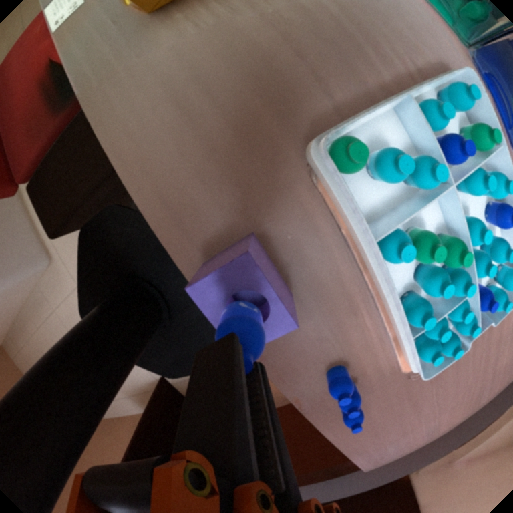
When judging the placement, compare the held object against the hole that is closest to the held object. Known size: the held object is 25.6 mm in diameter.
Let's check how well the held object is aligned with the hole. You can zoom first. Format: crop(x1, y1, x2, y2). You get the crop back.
crop(190, 260, 290, 360)
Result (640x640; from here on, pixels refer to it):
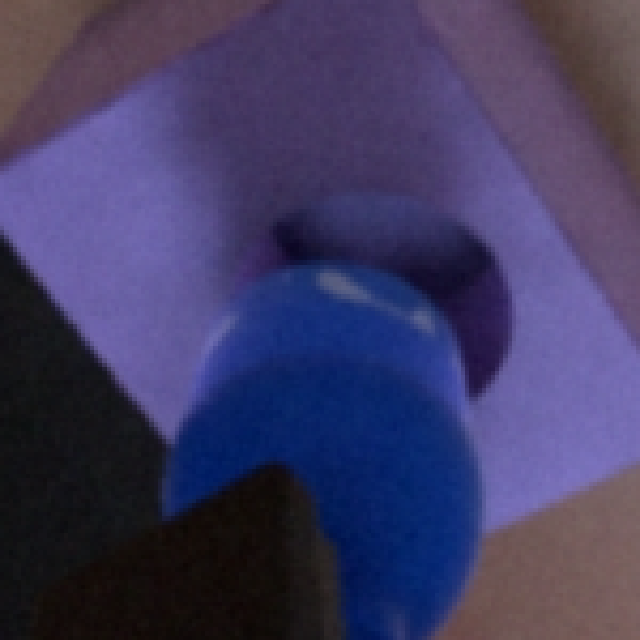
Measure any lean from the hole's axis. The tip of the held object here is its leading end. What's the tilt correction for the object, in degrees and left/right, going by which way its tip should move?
4° right
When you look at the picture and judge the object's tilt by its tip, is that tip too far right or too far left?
The tip is too far left.
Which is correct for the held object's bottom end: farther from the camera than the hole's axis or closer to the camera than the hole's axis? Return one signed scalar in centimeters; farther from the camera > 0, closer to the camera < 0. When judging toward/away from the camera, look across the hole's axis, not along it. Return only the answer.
+0.05
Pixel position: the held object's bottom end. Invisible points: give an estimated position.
[332, 371]
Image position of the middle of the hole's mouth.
[372, 319]
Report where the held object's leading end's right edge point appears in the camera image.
[460, 387]
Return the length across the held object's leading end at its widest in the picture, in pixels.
259
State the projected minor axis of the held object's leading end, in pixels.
216
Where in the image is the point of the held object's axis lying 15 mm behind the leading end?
[326, 466]
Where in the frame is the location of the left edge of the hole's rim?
[232, 295]
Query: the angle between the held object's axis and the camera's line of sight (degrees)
32
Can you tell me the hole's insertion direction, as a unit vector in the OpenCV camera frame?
[0.04, -0.31, 0.95]
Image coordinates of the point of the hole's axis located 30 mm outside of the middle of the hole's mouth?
[343, 510]
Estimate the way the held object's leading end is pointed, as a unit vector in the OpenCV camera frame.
[-0.02, -0.30, 0.95]
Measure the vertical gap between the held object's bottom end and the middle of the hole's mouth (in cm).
0.94
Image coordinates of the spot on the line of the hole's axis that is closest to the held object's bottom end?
[364, 371]
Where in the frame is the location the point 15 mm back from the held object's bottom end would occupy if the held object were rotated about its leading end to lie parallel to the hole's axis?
[314, 468]
